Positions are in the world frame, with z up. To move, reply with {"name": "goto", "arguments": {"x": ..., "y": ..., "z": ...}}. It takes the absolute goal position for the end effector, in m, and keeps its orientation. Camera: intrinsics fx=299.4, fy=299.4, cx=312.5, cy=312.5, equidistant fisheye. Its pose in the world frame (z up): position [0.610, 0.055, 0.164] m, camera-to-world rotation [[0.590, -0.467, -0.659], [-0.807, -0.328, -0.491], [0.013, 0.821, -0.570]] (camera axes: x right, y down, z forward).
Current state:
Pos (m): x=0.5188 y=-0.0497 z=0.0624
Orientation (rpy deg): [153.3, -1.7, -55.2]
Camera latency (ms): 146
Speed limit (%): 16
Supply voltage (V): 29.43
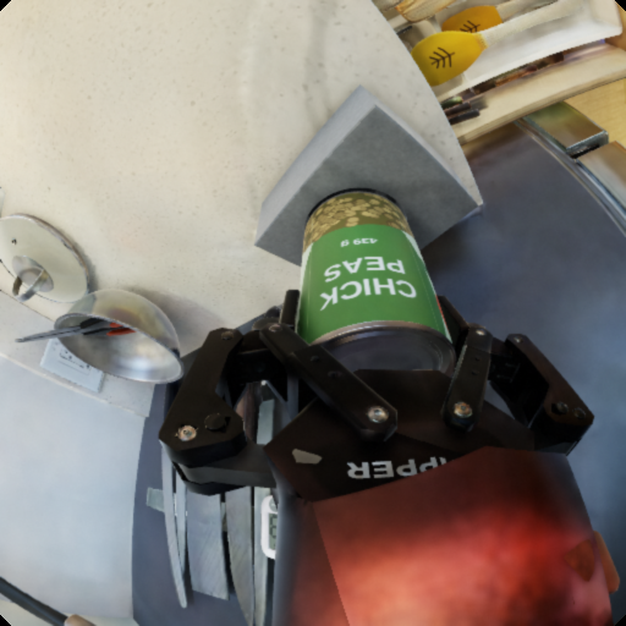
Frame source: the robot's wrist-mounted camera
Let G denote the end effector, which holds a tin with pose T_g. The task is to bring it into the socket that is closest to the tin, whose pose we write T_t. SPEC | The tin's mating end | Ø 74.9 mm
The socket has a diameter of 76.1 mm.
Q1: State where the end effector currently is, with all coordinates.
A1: x=0.5188 y=-0.0497 z=0.0624

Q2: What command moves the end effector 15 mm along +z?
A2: {"name": "goto", "arguments": {"x": 0.5188, "y": -0.0497, "z": 0.0774}}

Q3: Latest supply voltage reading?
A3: 29.43 V
